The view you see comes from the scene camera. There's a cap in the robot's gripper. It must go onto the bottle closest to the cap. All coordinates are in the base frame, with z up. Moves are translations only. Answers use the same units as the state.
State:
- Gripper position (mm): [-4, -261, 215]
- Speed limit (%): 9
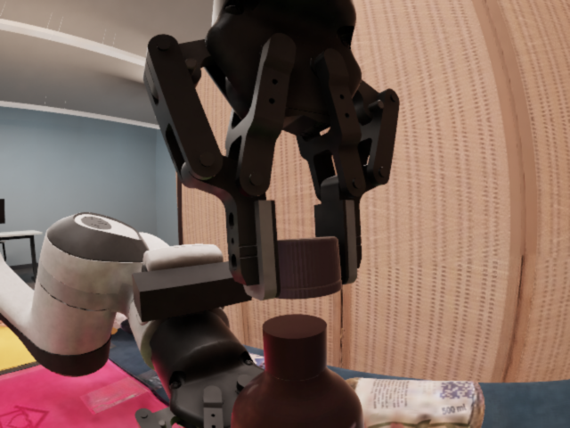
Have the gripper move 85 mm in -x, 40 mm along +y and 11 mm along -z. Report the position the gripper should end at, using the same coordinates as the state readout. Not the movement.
[-89, -221, 204]
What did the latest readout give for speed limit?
9%
